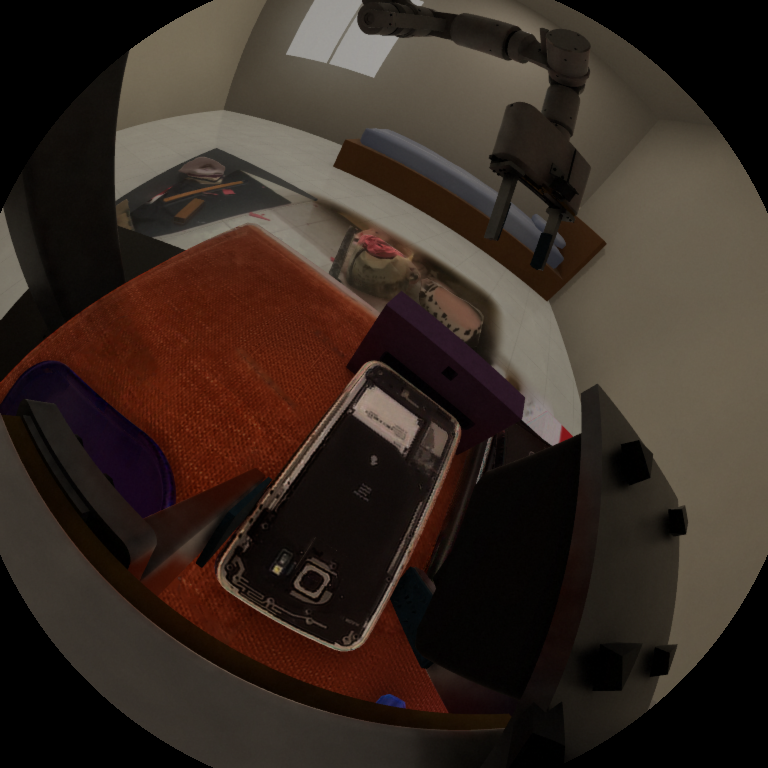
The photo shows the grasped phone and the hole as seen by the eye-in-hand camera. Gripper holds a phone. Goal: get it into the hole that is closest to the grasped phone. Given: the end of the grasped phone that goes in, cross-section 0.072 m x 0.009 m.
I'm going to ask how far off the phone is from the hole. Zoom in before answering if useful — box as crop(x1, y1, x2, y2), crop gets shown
crop(160, 210, 610, 660)
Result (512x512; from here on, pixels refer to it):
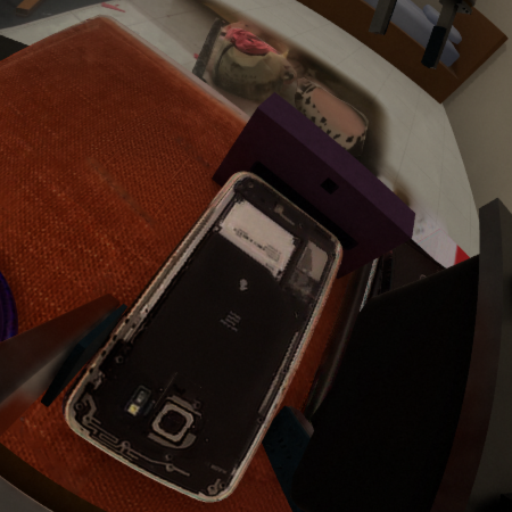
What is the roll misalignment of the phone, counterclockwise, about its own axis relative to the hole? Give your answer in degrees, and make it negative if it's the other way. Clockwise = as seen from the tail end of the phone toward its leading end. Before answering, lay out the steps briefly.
Across its leading end, its midline runs from [247, 173] to [336, 242]
Matched to the hole, that would run from [247, 173] to [336, 242]
So it's rolled about 0°
Answer: 0
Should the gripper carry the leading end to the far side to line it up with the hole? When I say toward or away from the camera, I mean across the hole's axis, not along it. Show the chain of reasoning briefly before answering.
Leading end at [293, 208], hole at [305, 207]
Gap along the axis ≈ 6.8 mm
Pushed straight in, it lands at [297, 200]
Its miss has a component of 2.4 px to the near side
Scale that way ≈ 1.31 px/mm
Offset = 2.4 / 1.31 = 1.8 mm
Answer: Yes
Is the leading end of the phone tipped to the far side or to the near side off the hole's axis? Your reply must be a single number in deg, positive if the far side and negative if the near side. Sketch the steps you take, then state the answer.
If it were straight, the phone would be seen about 46° from end-on
It's seen about 49° from end-on
Its tail end leans 49 - 46 = 3° to the far side, so its leading end points to the near side
Answer: -3
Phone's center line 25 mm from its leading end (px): [274, 242]
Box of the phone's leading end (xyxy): [244, 168, 341, 245]
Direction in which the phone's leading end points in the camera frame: [0.44, -0.64, 0.63]
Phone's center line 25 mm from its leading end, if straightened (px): [274, 241]
